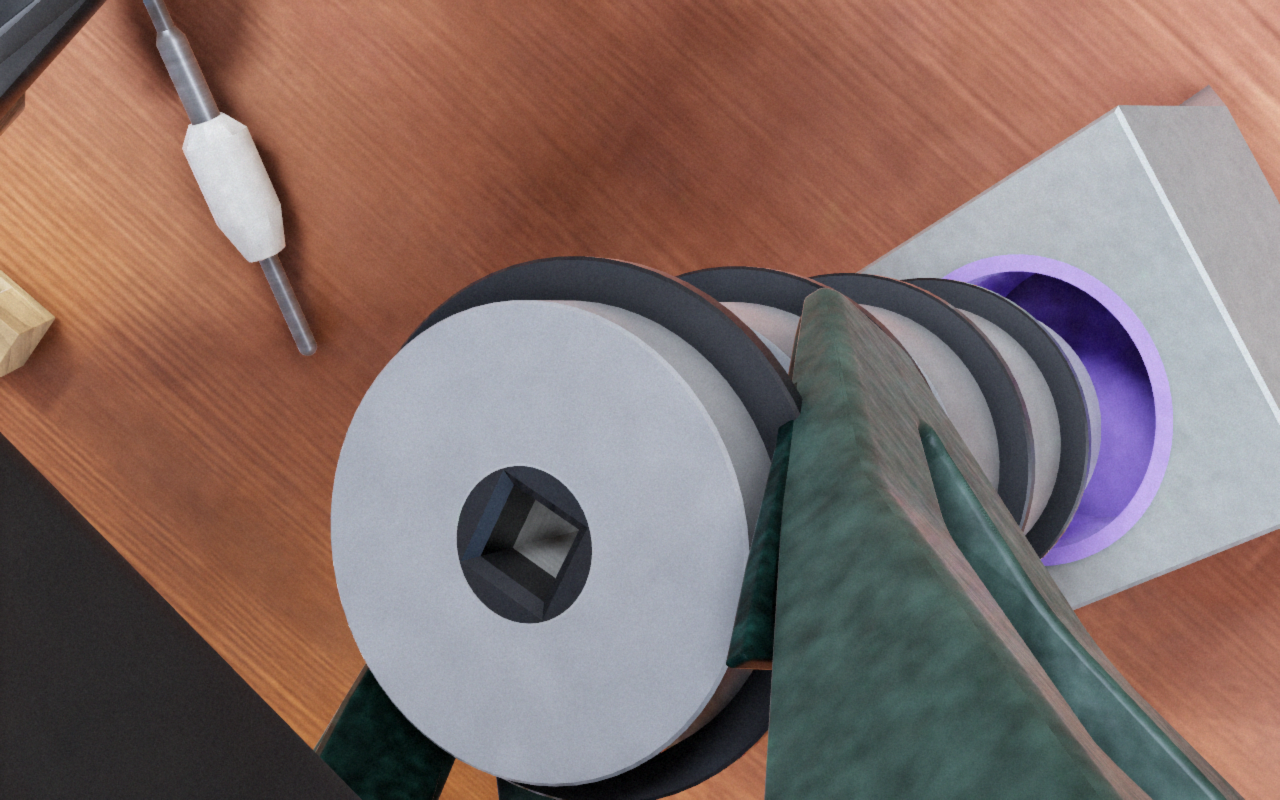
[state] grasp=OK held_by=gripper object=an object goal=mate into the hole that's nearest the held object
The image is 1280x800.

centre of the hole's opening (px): (1018, 411)
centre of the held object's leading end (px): (976, 426)
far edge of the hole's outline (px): (904, 447)
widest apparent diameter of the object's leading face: 245 px
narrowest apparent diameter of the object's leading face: 238 px
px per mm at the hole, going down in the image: 6.6
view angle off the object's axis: 15.4°
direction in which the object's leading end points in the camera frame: [0.46, -0.05, 0.89]
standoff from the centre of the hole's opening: 5.3 mm
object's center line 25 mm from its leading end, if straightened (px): (889, 453)
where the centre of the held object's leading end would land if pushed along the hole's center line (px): (993, 421)

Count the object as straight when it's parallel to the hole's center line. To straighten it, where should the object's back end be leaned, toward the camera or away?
It should be leaned away from the camera.

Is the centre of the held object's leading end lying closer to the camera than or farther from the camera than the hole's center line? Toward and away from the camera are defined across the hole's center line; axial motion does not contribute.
farther

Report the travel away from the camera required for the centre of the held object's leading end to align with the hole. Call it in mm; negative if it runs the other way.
-4.6

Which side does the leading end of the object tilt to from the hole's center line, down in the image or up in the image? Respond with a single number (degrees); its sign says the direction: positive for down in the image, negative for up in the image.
0.8
